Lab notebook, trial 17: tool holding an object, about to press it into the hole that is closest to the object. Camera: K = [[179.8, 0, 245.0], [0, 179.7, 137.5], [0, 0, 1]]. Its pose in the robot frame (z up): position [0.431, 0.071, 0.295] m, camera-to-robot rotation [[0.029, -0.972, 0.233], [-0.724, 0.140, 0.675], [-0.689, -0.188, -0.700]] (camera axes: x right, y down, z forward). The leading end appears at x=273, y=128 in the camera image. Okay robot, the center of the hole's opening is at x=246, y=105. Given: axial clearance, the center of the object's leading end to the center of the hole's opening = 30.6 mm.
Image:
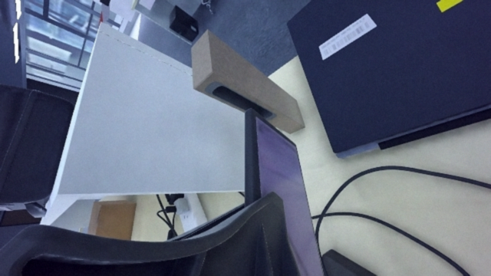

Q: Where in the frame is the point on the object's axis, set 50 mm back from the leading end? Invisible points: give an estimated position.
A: x=278, y=172
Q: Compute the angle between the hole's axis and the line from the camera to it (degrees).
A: 57°
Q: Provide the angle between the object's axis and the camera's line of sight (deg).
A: 51°
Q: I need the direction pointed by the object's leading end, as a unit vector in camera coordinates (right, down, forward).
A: [-0.01, -0.80, 0.60]
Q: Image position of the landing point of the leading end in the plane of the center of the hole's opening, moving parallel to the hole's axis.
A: x=267, y=104
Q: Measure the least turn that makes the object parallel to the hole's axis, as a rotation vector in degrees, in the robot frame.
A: [4, -15, -3]
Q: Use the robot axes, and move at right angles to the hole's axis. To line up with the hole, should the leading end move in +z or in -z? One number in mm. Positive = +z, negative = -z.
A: 19
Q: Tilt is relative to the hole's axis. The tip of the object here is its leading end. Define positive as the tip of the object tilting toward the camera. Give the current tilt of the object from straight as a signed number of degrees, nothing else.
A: -15
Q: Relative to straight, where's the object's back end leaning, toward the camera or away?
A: It's leaning toward the camera.
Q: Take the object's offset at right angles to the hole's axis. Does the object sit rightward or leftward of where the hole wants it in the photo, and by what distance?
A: Rightward, 22 mm
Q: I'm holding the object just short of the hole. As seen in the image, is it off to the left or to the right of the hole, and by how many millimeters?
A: To the right, 22 mm
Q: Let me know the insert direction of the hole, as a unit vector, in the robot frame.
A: [0.97, 0.25, 0.00]
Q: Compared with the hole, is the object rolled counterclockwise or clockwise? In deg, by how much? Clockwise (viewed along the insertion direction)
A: 0°
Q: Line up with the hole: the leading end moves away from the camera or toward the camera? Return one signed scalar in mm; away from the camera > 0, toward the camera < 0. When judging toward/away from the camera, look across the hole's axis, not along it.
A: -9
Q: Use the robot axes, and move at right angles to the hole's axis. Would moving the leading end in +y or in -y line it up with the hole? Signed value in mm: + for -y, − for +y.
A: -13
